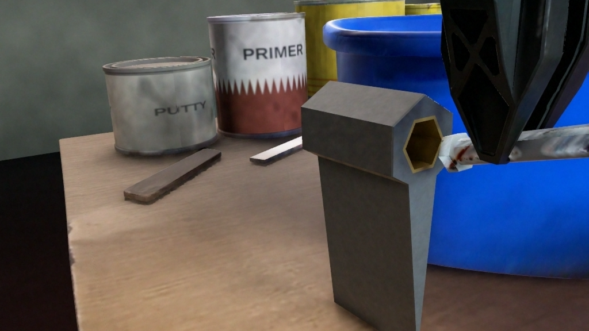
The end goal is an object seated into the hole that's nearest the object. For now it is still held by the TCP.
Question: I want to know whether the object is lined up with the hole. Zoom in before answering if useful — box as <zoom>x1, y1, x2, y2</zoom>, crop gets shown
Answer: <zoom>329, 71, 589, 331</zoom>
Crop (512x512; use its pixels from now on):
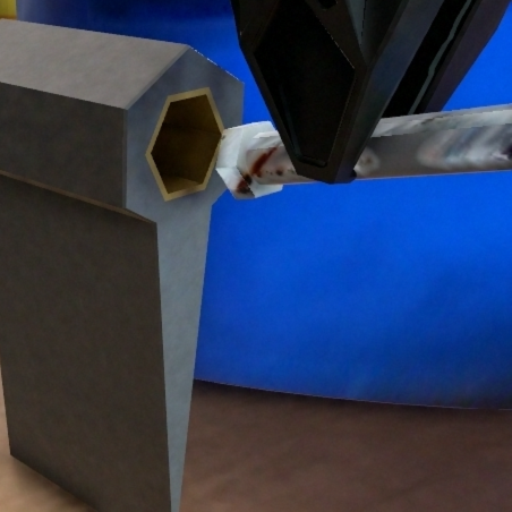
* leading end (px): (241, 161)
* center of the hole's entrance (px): (187, 144)
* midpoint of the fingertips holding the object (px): (346, 174)
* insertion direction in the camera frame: [-0.58, -0.21, 0.78]
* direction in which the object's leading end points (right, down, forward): [-0.53, 0.05, 0.85]
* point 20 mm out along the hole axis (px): (302, 171)
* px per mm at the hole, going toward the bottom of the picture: 6.7
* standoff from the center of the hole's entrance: 8.1 mm
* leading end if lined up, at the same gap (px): (230, 154)
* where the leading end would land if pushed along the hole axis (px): (197, 150)
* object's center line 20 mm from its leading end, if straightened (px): (366, 191)
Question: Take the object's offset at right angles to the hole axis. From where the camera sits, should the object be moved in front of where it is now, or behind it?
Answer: in front
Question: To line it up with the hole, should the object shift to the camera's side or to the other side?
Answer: the camera's side
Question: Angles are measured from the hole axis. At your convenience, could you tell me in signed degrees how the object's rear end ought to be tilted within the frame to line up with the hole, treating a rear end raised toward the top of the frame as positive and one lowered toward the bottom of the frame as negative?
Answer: -14°
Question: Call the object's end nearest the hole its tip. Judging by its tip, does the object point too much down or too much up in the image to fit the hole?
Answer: down
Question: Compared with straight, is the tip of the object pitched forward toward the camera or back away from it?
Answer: The tip is pitched back away from the camera.
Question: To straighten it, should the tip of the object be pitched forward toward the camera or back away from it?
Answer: The tip should be pitched forward toward the camera.
